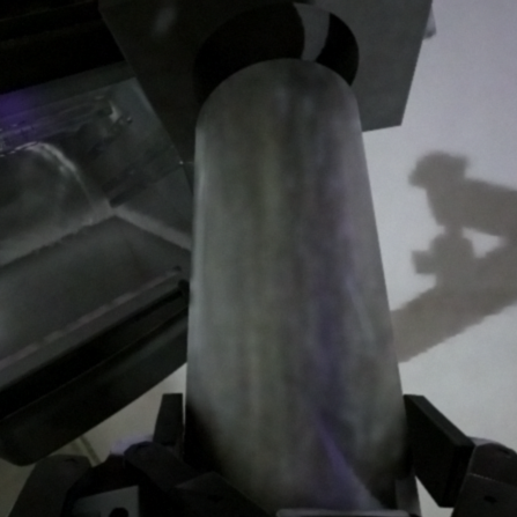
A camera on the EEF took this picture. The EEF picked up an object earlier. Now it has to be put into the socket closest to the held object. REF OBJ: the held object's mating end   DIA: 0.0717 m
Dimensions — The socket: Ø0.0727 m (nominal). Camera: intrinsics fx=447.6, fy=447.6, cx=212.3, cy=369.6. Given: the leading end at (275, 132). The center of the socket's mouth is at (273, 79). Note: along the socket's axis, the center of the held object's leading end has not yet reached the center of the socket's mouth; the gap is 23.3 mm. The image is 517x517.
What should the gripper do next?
Swing the object's back end 9 degrees further from the camera, pivoting on its leading end. Move the object 2.9 mm nearer to the camera. Then guide it straight in.
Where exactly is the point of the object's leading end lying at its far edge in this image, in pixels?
(277, 185)
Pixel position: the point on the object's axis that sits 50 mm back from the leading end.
(280, 230)
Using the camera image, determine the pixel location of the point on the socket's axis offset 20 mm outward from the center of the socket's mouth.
(275, 121)
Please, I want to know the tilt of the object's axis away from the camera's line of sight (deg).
46 degrees
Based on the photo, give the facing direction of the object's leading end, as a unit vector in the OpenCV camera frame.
[0.00, -0.96, 0.29]
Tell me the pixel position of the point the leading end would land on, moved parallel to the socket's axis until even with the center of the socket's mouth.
(272, 84)
